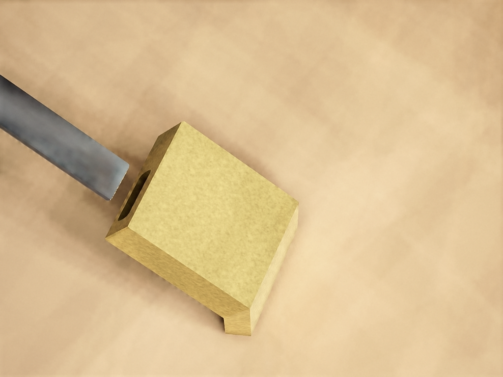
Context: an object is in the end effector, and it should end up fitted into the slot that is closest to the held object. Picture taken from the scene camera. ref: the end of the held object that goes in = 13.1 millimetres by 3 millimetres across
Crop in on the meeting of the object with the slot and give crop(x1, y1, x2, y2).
crop(0, 60, 200, 260)
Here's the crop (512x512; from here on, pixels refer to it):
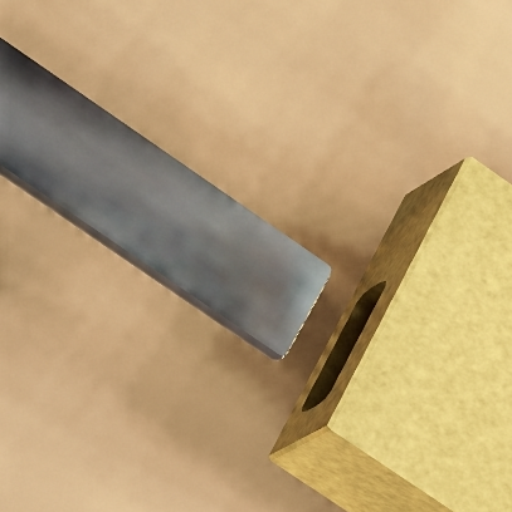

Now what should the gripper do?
Turn the object 3° counterclockwise, as seen from its back end. Move the object 10 mm away from the camera. Then push it straight in.

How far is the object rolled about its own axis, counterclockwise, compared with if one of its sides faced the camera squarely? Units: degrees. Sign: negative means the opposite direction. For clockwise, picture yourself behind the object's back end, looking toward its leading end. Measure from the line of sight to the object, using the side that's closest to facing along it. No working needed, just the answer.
24
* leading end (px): [306, 316]
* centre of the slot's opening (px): [344, 346]
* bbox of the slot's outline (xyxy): [302, 281, 384, 411]
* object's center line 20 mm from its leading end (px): [160, 216]
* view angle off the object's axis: 76°
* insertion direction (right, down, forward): [0.78, 0.55, 0.30]
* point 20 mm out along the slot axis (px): [201, 249]
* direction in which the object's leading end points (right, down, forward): [0.78, 0.55, 0.31]

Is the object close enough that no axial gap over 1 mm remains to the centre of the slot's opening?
no
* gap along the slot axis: 8 mm
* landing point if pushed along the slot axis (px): [364, 355]
